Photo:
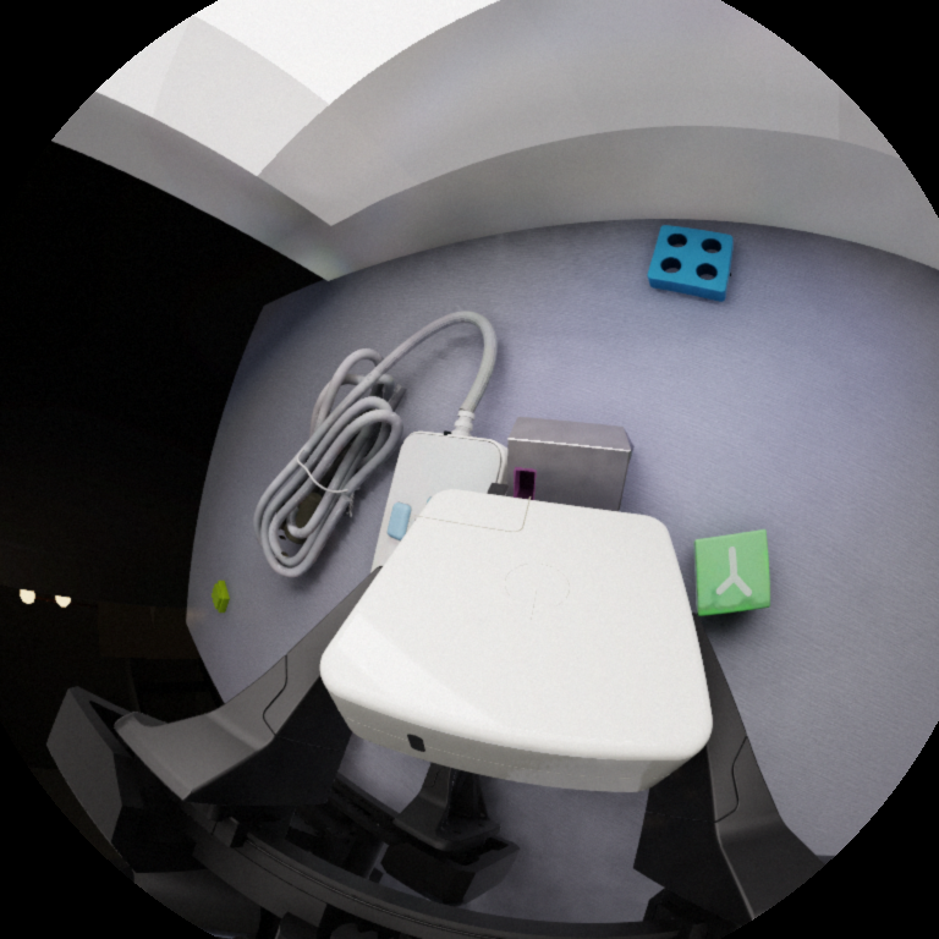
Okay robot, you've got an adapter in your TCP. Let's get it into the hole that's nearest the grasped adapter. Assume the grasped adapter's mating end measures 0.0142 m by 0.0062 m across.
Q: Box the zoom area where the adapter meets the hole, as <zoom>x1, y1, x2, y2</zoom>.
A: <zoom>400, 420, 600, 620</zoom>
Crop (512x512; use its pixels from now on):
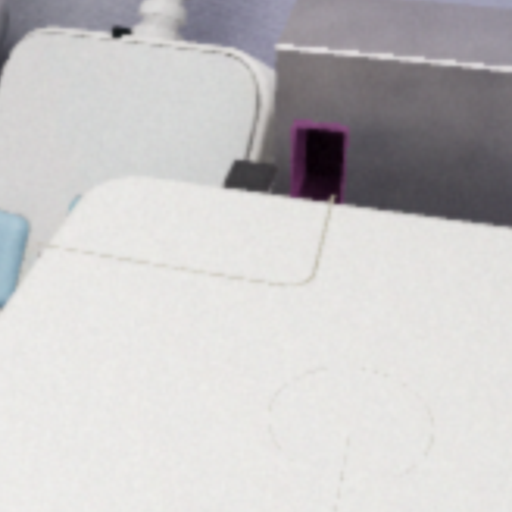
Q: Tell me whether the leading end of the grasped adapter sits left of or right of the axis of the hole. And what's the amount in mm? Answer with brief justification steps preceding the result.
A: Leading end at (252, 204), hole at (317, 175)
Gap along the axis ≈ 6.4 mm
Pushed straight in, it lands at (261, 181)
Its miss has a component of 51.7 px left
Scale that way ≈ 6.77 px/mm
Offset = 51.7 / 6.77 = 7.6 mm
Answer: 7.6 mm left
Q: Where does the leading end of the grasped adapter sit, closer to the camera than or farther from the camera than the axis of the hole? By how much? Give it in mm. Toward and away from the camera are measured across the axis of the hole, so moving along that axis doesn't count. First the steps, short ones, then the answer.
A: Leading end at (252, 204), hole at (317, 175)
Gap along the axis ≈ 6.4 mm
Pushed straight in, it lands at (261, 181)
Its miss has a component of 23.3 px farther from the camera
Scale that way ≈ 5.83 px/mm
Offset = 23.3 / 5.83 = 4.0 mm
Answer: 4.0 mm farther
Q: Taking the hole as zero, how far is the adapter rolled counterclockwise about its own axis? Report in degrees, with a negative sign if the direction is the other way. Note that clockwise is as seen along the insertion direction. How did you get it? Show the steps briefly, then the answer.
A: Across its leading end, its midline runs from (231, 200) to (274, 207)
Matched to the hole, that would run from (231, 201) to (274, 206)
So it's rolled about 2° clockwise
Answer: -2
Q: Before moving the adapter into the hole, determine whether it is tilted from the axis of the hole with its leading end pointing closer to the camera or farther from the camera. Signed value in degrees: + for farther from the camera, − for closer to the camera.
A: 1
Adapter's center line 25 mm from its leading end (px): (212, 307)
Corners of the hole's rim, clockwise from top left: (295, 126), (345, 132), (338, 222), (291, 216)
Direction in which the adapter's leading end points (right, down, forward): [0.26, -0.43, 0.87]
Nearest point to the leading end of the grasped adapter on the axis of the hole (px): (311, 198)
